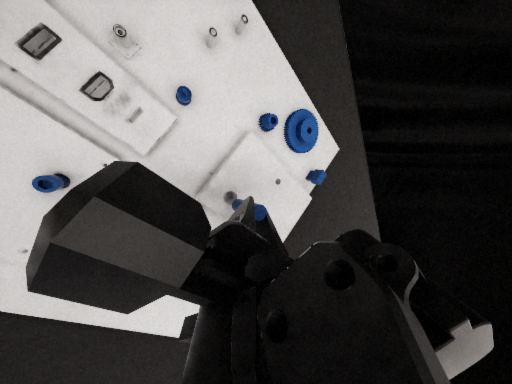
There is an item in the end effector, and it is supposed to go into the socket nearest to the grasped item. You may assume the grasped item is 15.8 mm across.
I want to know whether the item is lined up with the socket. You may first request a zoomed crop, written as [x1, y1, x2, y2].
[190, 170, 290, 270]
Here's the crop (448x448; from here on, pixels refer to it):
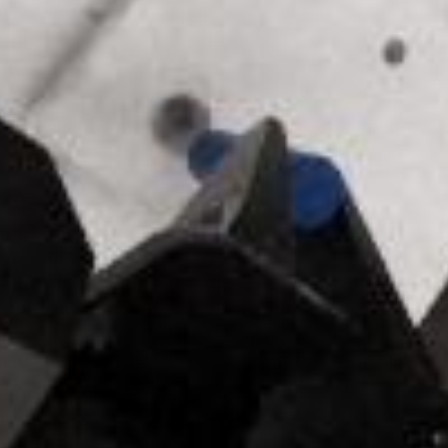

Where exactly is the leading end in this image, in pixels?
(214, 158)

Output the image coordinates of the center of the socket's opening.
(182, 125)

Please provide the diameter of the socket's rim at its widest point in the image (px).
62 px

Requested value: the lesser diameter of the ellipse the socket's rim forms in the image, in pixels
56 px

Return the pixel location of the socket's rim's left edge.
(152, 128)

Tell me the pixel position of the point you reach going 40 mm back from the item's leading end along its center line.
(290, 184)

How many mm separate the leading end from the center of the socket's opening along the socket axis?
Unclear at this size: probably 0 to 16 mm. A closer look would help.

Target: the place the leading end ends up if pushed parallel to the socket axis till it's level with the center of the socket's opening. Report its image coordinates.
(197, 146)

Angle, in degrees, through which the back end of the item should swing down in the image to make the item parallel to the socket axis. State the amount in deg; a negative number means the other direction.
6

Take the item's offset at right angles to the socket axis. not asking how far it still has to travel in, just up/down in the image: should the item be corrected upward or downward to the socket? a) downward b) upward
b

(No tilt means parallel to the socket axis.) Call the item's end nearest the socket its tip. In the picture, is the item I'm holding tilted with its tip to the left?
Yes

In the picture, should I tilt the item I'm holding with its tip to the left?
No
